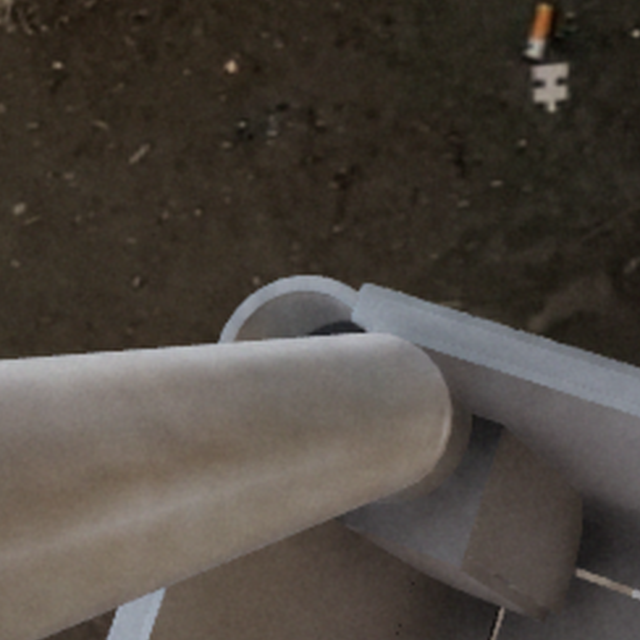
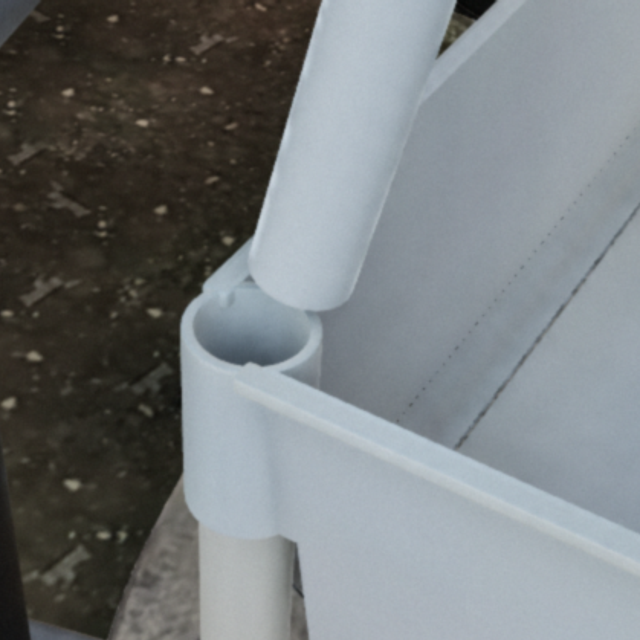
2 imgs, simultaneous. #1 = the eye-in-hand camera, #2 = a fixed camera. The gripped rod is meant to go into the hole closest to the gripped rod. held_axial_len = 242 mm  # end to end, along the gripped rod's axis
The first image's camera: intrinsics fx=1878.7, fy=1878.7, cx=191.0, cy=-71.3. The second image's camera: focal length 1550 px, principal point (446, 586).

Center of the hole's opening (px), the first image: (300, 369)
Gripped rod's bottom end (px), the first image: (376, 411)
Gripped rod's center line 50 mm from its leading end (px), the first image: (196, 454)
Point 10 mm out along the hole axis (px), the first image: (264, 351)
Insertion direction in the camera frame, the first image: [0.38, 0.37, 0.85]
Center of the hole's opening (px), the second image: (252, 326)
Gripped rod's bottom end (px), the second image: (300, 275)
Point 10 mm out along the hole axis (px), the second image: (253, 264)
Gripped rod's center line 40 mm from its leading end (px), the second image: (387, 4)
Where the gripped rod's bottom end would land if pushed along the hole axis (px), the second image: (299, 291)
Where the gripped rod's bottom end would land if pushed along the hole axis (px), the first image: (385, 416)
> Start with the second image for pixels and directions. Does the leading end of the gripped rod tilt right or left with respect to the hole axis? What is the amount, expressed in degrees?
Left, 11.9°
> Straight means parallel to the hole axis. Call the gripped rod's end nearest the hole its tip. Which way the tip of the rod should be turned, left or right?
It should be turned to the right.
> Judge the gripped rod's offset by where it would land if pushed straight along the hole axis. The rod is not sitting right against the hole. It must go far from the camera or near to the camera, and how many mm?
Near to the camera, by 7 mm.
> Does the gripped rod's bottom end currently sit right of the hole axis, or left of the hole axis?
Right
